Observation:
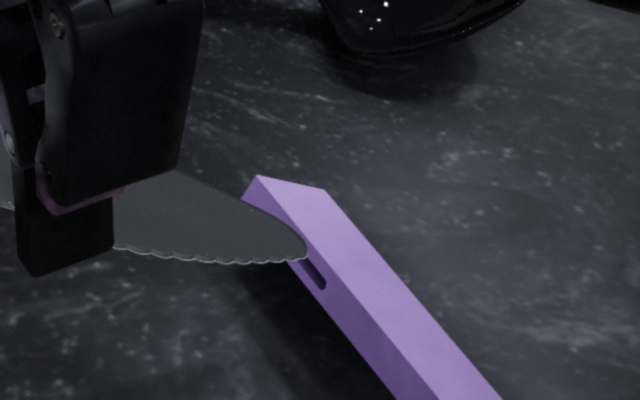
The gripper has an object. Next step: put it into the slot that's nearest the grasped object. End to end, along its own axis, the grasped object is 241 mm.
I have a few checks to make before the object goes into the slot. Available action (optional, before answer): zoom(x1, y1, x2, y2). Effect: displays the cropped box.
zoom(60, 60, 400, 400)
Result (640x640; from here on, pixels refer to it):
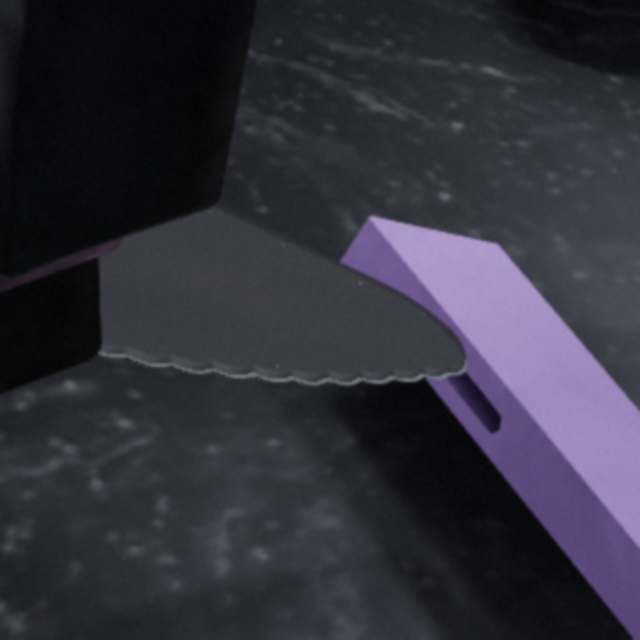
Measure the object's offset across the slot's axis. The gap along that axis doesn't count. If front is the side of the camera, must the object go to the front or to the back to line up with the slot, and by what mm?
To the back, 7 mm.
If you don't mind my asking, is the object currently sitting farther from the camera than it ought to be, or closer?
closer
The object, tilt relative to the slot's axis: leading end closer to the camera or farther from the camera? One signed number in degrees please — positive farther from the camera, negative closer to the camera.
-1
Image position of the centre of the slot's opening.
[458, 377]
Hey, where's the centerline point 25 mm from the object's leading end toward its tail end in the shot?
[336, 315]
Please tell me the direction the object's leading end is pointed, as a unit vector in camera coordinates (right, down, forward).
[0.68, 0.14, 0.72]
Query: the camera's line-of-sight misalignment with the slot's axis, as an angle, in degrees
44
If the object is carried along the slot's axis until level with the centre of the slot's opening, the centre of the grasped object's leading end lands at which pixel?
[496, 345]
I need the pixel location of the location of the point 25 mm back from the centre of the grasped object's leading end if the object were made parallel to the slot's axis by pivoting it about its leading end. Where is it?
[338, 314]
